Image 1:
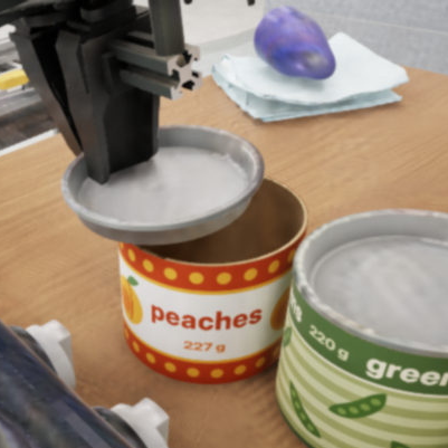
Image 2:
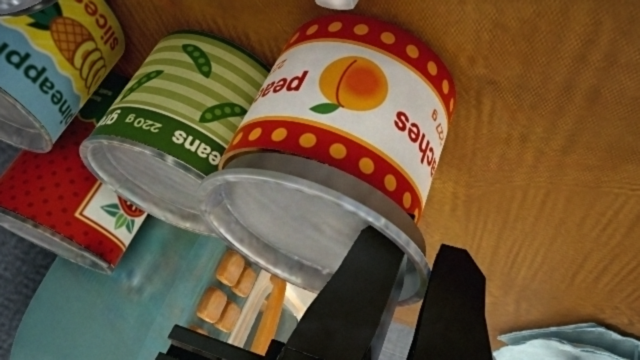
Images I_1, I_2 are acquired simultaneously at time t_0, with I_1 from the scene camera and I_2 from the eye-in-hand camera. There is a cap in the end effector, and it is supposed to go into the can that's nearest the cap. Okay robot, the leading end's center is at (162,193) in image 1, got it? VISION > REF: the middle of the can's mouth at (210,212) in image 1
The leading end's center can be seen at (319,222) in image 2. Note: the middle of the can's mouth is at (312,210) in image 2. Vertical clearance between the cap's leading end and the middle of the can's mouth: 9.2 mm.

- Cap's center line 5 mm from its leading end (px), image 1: (161,180)
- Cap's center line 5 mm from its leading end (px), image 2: (313,237)
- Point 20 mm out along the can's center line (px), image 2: (287,266)
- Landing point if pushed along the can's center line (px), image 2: (331,194)
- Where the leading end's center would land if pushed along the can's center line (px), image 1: (162,217)
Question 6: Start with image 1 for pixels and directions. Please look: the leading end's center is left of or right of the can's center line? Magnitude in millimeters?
Left, 16.5 mm
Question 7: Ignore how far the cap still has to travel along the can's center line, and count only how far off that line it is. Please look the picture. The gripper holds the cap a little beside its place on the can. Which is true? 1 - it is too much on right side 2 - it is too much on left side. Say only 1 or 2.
2
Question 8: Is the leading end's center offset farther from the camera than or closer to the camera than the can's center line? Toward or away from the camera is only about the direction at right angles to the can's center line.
Closer
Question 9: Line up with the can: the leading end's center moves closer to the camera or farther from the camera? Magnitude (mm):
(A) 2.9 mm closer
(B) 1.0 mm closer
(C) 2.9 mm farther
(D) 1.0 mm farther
C
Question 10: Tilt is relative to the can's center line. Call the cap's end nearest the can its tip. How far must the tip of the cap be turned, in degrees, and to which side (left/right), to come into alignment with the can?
3 degrees, left
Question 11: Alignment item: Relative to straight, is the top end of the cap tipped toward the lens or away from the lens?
The top end is tipped 2° toward the lens.
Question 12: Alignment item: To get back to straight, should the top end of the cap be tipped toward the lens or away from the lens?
The top end should be tipped 2° away from the lens.
